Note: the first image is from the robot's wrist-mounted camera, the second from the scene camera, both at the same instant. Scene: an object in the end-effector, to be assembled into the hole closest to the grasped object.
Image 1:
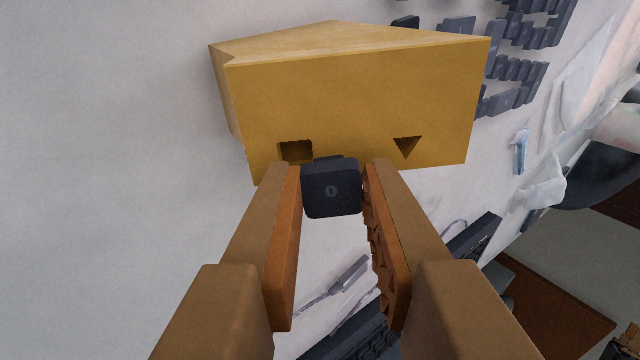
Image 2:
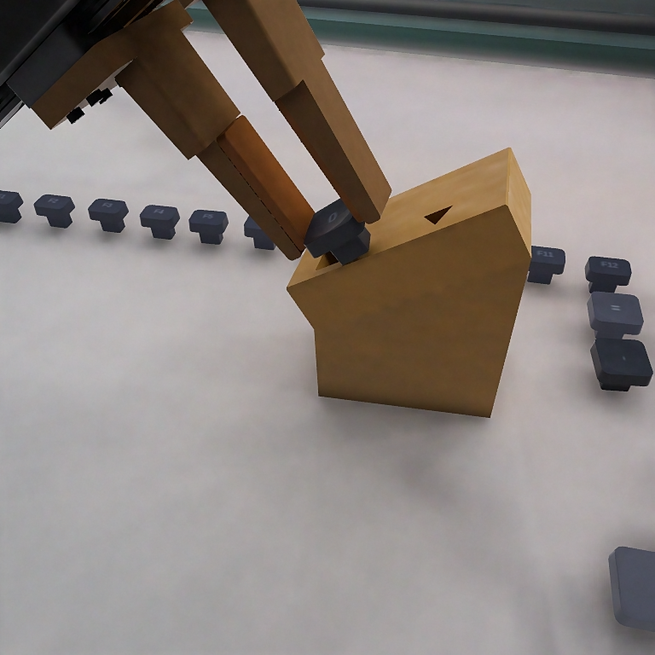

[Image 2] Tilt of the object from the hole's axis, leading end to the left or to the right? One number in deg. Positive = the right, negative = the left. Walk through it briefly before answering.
Leading end at (356, 249)
10 mm back along its center line: (333, 221)
If it were straight, that would be at (337, 218)
The difference has a component of 4.8 px to the left
At about 3.95 px/mm, that's 4.8 / 3.95 = 1.2 mm
Its tail end leans asin(1.2 / 10) = 7° that way, so its leading end points to the right
Answer: +7

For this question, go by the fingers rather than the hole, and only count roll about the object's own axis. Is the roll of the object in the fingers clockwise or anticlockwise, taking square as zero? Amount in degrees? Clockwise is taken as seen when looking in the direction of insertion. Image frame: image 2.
Anticlockwise, 7°

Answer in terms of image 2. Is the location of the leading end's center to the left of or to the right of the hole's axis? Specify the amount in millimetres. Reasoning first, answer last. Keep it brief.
Leading end at (356, 249), hole at (333, 256)
Gap along the axis ≈ 1.3 mm
Pushed straight in, it lands at (358, 253)
Its miss has a component of 23.0 px to the right
Scale that way ≈ 3.72 px/mm
Offset = 23.0 / 3.72 = 6.2 mm
Answer: Right, 6.2 mm

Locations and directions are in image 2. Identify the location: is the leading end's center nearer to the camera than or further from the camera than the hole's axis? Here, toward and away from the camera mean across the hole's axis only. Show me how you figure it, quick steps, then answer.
Image 2: leading end at (356, 249), hole at (333, 256)
Image 1: leading end at (330, 168), hole at (295, 156)
Let g be the gap along the axis, d the offset away from image 2's camera, and s the offset to the right in image 2
s ≈ 6.2 mm
In image 2 it looks -1.7 mm out along the axis: 0.93 g + 0.36 d - 0.01 s = -1.7
In image 1 it looks 3.0 mm out along the axis: 0.44 g - 0.72 d - 0.54 s = 3.0
Solving: g = 1.3 mm, d = -8.0 mm
Answer: Nearer

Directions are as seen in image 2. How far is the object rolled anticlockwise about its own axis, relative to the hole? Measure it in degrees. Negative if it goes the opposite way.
+5

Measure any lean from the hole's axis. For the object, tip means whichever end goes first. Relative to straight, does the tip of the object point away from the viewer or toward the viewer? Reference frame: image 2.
away

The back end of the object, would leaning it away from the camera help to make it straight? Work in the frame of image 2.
Yes
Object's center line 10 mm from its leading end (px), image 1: (331, 191)
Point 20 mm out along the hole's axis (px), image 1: (294, 197)
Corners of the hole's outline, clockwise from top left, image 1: (275, 142), (311, 139), (314, 169), (281, 173)
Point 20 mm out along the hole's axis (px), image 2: (295, 195)
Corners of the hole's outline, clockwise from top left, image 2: (323, 252), (351, 241), (344, 259), (314, 271)
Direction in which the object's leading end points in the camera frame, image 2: [0.59, 0.64, 0.49]
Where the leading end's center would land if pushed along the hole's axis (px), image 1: (329, 166)
